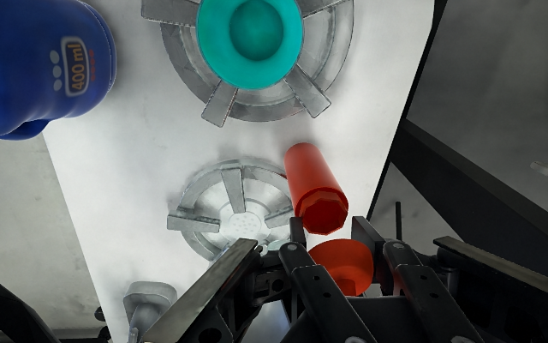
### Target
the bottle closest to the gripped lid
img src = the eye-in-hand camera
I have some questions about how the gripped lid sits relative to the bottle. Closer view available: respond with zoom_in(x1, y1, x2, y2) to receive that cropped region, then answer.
zoom_in(240, 150, 400, 310)
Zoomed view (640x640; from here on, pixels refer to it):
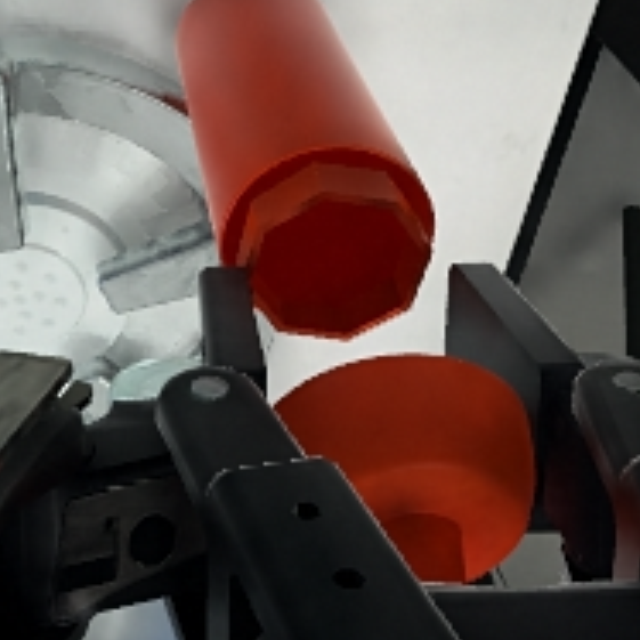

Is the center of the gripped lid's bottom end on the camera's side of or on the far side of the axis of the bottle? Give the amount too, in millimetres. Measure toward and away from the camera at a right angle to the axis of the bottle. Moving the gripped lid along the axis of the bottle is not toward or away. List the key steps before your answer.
Leading end at (386, 444), bottle at (335, 269)
Gap along the axis ≈ 31.1 mm
Pushed straight on, it lands at (342, 286)
Its miss has a component of 18.0 px away from the camera
Scale that way ≈ 5.07 px/mm
Offset = 18.0 / 5.07 = 3.6 mm
Answer: Far side, 3.6 mm

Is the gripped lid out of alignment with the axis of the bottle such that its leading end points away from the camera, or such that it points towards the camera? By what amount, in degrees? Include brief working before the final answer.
Leading end at (386, 444)
10 mm back along its center line: (403, 515)
If it were straight, that would be at (404, 509)
The difference has a component of 5.6 px away from the camera
At about 5.57 px/mm, that's 5.6 / 5.57 = 1.0 mm
Its tail end leans asin(1.0 / 10) = 6° that way, so its leading end points towards the camera
Answer: Towards, 6°

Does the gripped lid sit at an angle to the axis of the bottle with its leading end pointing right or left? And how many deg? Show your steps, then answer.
Leading end at (386, 444)
10 mm back along its center line: (403, 515)
If it were straight, that would be at (404, 509)
The difference has a component of 2.7 px left
At about 8.41 px/mm, that's 2.7 / 8.41 = 0.3 mm
Its tail end leans asin(0.3 / 10) = 2° that way, so its leading end points right
Answer: Right, 2°

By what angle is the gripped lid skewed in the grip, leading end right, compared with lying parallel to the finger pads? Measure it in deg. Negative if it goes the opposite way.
0

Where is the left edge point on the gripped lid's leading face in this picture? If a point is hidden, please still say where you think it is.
(252, 470)

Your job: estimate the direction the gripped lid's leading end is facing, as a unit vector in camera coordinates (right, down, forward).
[-0.01, -0.57, 0.82]
